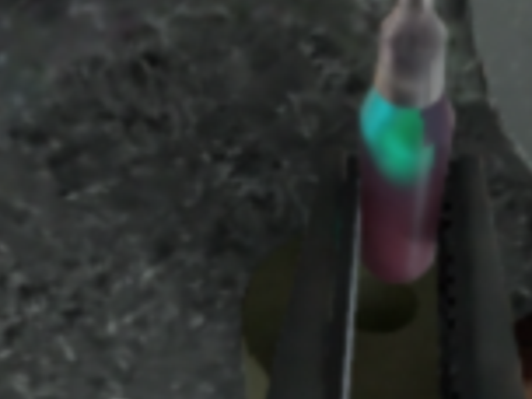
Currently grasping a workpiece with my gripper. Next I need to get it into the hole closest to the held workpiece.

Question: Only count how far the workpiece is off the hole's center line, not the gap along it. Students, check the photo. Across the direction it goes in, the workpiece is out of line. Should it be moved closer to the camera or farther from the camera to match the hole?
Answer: Farther
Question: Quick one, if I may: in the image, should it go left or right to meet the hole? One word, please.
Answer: left
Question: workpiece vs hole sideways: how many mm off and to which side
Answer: 3.2 mm, right
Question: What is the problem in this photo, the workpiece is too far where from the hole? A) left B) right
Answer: B
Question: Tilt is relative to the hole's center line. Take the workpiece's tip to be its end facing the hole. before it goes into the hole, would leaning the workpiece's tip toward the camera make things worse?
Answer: no
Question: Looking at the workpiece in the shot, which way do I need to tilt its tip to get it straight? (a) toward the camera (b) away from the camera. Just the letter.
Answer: a
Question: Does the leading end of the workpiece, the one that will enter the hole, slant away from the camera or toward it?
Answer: away
